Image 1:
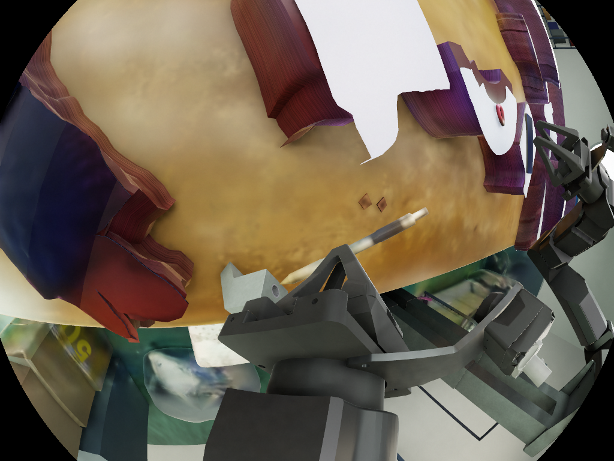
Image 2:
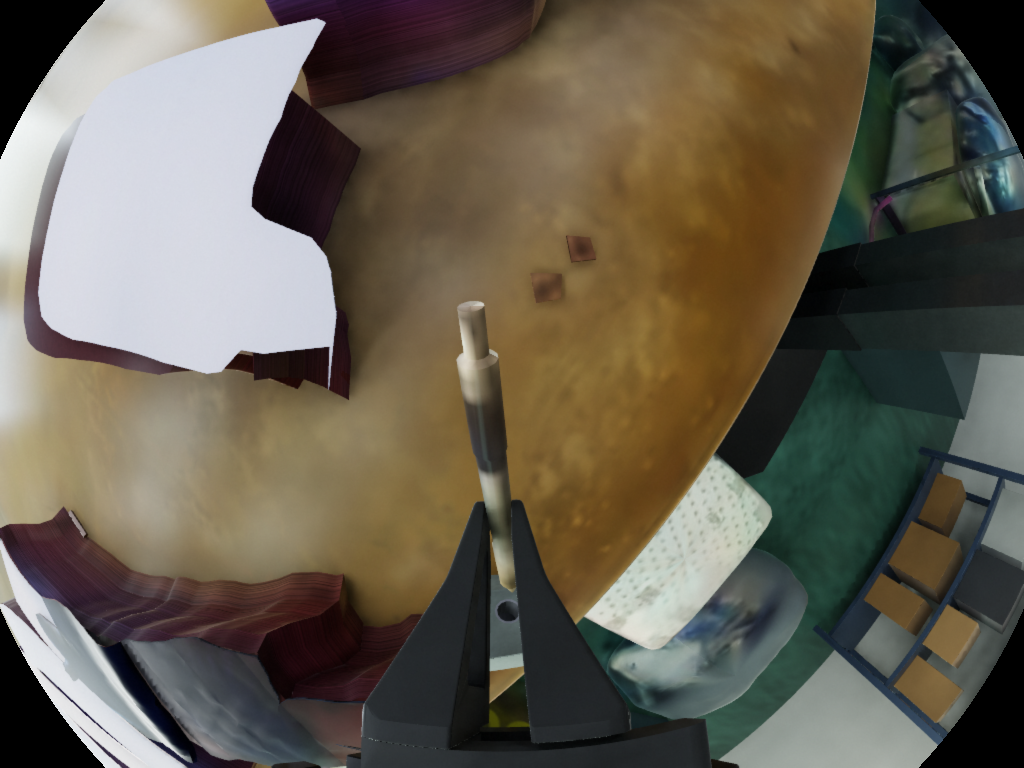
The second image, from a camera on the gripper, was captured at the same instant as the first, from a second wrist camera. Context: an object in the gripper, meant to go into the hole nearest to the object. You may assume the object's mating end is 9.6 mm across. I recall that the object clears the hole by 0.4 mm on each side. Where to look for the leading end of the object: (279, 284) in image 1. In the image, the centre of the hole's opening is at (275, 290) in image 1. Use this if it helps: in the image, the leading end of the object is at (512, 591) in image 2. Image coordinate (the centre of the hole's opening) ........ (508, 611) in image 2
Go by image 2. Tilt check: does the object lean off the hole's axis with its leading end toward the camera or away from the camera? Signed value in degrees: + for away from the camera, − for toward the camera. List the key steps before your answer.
Leading end at (512, 591)
50 mm back along its center line: (503, 536)
If it were straight, that would be at (522, 543)
The difference has a component of 3.7 px away from the camera
At about 2.36 px/mm, that's 3.7 / 2.36 = 1.6 mm
Its back end leans asin(1.6 / 50) = 2° that way, so its leading end points toward the camera
=> -2
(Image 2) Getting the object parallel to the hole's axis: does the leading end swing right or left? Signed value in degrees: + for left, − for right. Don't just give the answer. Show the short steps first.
Leading end at (512, 591)
50 mm back along its center line: (503, 536)
If it were straight, that would be at (522, 543)
The difference has a component of 19.9 px left
At about 2.76 px/mm, that's 19.9 / 2.76 = 7.2 mm
Its back end leans asin(7.2 / 50) = 8° that way, so its leading end points right
=> 8
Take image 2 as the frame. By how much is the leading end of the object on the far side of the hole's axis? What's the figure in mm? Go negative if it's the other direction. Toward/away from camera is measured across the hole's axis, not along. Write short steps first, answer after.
Image 2: leading end at (512, 591), hole at (508, 611)
Image 1: leading end at (279, 284), hole at (275, 290)
Let g be the gap along the axis, d the offset away from image 2's camera, and s the offset to the right in image 2
s ≈ -0.1 mm
In image 2 it looks 9.8 mm out along the axis: 0.31 g + 0.95 d = 9.8
In image 1 it looks 5.2 mm out along the axis: 0.86 g + 0.45 d + 0.25 s = 5.2
Solving: g = 0.8 mm, d = 10.0 mm
=> 10.0
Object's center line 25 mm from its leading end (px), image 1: (302, 273)
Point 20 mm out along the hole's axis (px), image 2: (511, 596)
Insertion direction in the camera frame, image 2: [-0.07, 0.78, 0.62]
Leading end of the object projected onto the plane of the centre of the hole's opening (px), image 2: (512, 591)
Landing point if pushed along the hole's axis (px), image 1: (279, 284)
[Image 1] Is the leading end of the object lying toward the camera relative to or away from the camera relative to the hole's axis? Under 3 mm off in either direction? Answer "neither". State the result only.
Away
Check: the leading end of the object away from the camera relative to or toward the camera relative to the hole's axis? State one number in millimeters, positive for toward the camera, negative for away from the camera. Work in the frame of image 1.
-8.8
